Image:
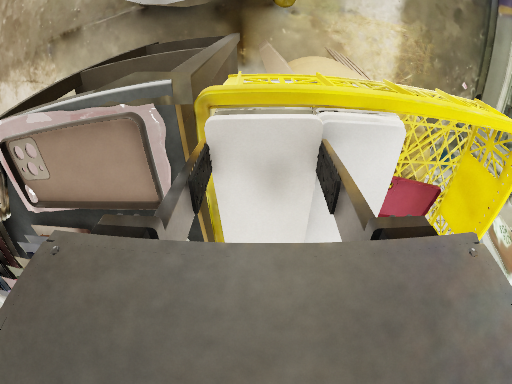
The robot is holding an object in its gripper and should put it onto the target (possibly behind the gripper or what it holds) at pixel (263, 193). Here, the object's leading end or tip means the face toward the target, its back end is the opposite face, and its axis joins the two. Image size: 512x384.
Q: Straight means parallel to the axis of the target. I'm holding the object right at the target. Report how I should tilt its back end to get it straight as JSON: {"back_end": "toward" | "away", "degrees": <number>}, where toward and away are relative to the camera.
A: {"back_end": "toward", "degrees": 4}
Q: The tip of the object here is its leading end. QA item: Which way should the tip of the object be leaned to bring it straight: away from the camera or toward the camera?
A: The tip should be leaned 4° away from the camera.
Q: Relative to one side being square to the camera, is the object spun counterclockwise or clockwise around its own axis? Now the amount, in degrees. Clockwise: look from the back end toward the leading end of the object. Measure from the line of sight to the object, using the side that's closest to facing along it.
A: 0°
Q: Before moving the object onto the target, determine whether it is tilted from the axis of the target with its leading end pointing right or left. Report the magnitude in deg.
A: Right, 2°
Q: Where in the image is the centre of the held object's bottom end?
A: (264, 204)
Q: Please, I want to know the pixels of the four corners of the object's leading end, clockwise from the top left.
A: (203, 115), (322, 114), (299, 257), (229, 257)
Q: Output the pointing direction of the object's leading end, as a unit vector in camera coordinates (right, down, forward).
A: [0.02, -0.68, 0.73]
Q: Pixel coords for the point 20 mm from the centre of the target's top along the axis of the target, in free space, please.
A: (264, 208)
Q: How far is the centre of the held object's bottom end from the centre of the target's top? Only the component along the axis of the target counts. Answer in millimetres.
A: 17 mm
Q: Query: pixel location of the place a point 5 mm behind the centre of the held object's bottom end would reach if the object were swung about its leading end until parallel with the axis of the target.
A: (264, 209)
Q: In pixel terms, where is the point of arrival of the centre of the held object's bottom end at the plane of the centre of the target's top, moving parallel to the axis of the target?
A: (263, 191)
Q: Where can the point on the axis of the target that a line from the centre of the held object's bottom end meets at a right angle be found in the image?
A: (264, 206)
